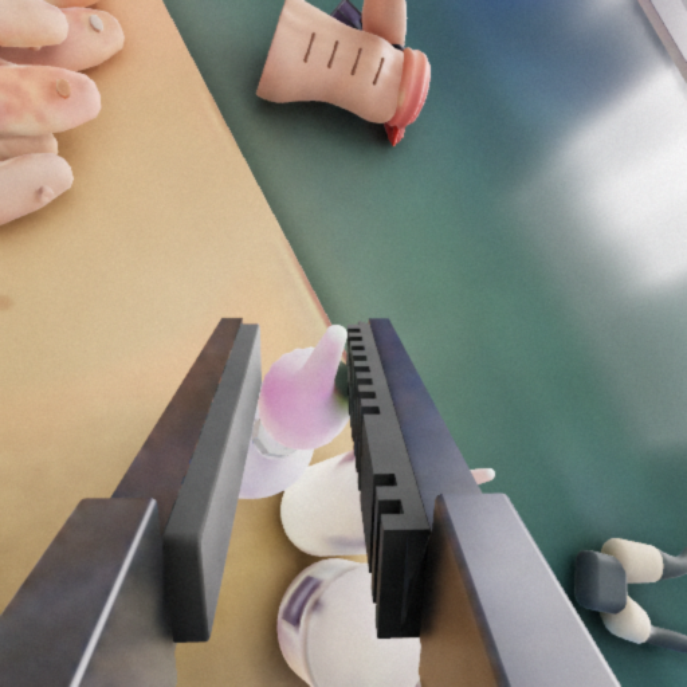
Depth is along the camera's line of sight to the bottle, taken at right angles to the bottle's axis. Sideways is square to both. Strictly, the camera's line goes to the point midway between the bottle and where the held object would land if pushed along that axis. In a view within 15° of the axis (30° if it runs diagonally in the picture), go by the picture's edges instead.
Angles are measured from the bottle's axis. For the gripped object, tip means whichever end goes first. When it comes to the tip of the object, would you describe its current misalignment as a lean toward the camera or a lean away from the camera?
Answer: Away
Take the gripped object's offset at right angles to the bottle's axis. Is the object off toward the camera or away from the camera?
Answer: toward the camera
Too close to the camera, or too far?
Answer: Too close.
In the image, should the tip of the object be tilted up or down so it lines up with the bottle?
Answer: up
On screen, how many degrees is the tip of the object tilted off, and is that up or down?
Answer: 11°, down
